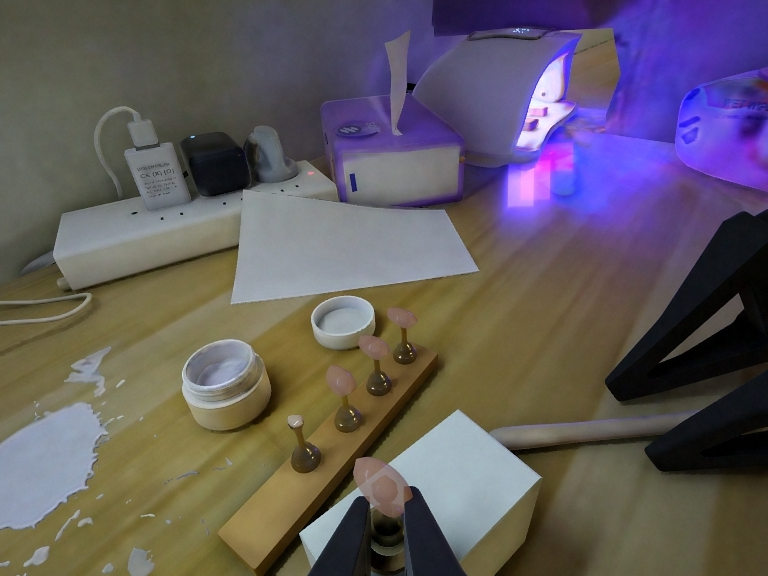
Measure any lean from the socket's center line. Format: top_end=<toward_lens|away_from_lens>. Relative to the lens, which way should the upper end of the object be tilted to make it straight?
top_end=away_from_lens
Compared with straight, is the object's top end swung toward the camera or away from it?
The top end is swung toward the camera.
